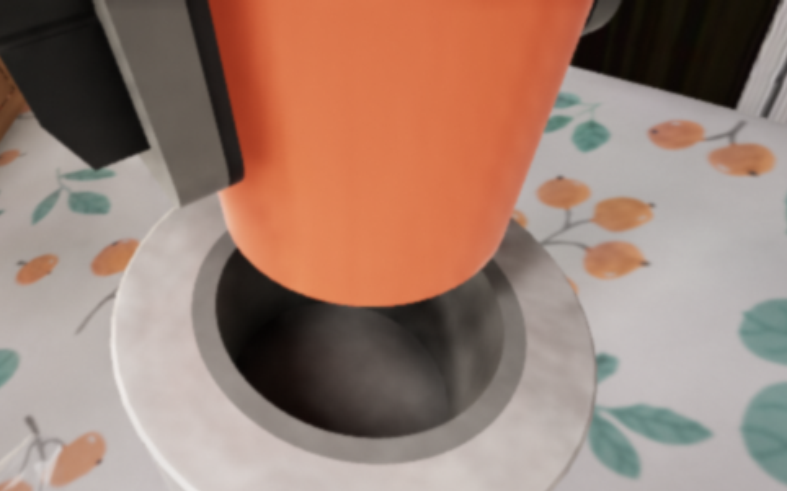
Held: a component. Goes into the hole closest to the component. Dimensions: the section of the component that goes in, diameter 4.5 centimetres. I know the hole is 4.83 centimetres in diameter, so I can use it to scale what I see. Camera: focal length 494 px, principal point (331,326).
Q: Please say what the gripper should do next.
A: Swing the component's rear end 7° right and 2° away from the camera, pivoting on its leading end. Shift the component 3 mm right and 11 mm toward the camera. Then slide it straight in.
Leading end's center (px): (362,199)
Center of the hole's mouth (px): (362,301)
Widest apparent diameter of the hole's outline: 293 px
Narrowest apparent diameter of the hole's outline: 228 px
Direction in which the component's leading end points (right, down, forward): [0.02, 0.55, 0.83]
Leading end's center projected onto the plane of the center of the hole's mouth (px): (352,251)
